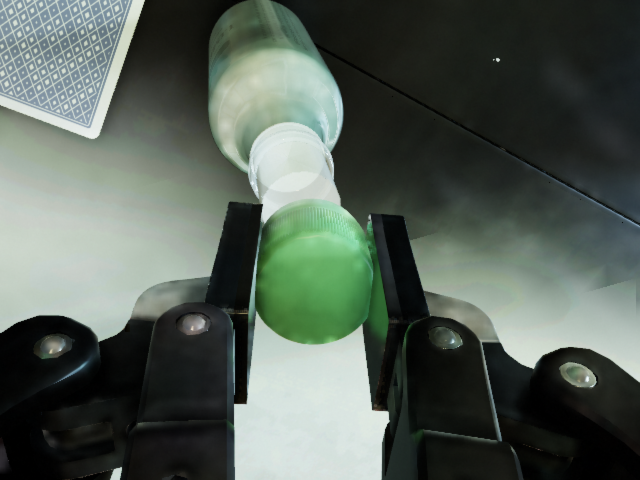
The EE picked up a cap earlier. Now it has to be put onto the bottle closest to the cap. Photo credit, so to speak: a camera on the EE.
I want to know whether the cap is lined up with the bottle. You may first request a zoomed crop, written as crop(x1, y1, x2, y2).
crop(90, 80, 370, 360)
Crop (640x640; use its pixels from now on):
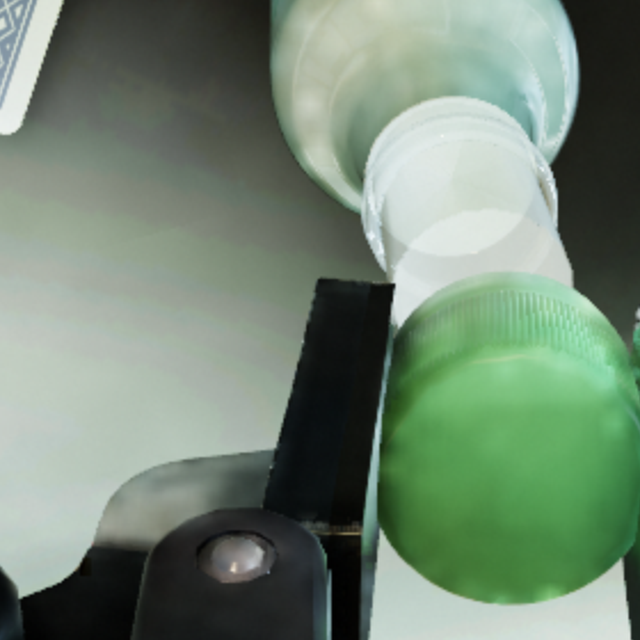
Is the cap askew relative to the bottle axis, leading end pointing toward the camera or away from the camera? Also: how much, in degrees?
away, 13°
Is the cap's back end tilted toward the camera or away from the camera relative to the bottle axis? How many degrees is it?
toward, 13°
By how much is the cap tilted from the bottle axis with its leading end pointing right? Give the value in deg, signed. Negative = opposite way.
4
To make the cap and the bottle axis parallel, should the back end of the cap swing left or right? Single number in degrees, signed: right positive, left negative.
4
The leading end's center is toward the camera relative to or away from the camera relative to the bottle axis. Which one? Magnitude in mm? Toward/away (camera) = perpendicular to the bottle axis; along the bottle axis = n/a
toward, 0.1 mm
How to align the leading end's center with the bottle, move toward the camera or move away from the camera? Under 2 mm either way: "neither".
neither
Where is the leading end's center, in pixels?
(506, 389)
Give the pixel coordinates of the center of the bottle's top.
(482, 292)
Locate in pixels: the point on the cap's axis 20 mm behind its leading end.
(511, 470)
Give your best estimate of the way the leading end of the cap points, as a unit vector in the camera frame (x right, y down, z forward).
[-0.04, -0.34, 0.94]
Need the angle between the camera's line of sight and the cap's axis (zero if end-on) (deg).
21°
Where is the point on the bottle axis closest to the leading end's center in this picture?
(507, 389)
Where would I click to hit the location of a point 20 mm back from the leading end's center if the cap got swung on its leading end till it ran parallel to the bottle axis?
(537, 509)
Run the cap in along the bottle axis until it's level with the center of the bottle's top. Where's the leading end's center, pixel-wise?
(481, 292)
